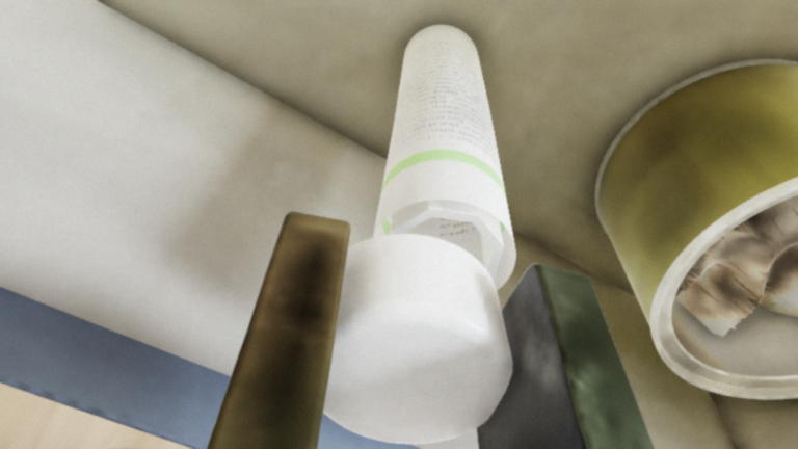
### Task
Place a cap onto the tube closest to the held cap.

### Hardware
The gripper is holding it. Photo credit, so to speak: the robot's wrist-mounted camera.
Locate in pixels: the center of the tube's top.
(442, 257)
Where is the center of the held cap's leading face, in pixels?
(407, 304)
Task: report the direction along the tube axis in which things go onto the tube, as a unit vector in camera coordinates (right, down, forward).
[0.06, -0.60, 0.80]
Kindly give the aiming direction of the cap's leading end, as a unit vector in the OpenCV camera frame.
[0.01, -0.55, 0.84]
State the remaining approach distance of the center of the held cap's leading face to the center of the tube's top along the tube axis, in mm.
14.3 mm
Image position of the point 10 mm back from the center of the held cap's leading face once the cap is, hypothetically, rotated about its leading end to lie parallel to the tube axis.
(404, 364)
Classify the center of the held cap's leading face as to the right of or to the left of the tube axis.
Left
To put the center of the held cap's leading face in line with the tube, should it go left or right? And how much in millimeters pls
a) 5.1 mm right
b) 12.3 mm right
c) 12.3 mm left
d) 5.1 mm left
a
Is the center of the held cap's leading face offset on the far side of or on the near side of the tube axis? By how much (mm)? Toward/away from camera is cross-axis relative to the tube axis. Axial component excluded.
Near side, 3.6 mm
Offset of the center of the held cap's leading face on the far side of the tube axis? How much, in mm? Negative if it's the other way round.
-3.6
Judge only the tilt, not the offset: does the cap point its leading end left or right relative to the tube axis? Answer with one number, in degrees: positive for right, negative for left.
-3
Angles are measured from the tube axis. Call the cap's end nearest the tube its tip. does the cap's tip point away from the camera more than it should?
yes
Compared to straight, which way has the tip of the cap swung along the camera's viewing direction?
Away from the camera
